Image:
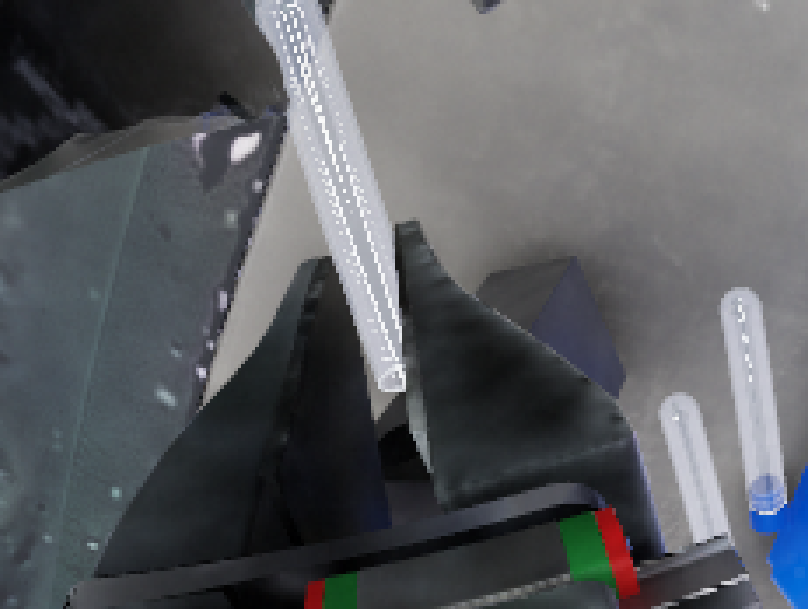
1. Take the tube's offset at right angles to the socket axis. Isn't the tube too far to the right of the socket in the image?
Yes

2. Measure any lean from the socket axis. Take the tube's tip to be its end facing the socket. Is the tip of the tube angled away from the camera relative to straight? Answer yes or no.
no

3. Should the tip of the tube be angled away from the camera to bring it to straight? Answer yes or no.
yes

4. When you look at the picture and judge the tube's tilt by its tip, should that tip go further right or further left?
The tip should go further right.
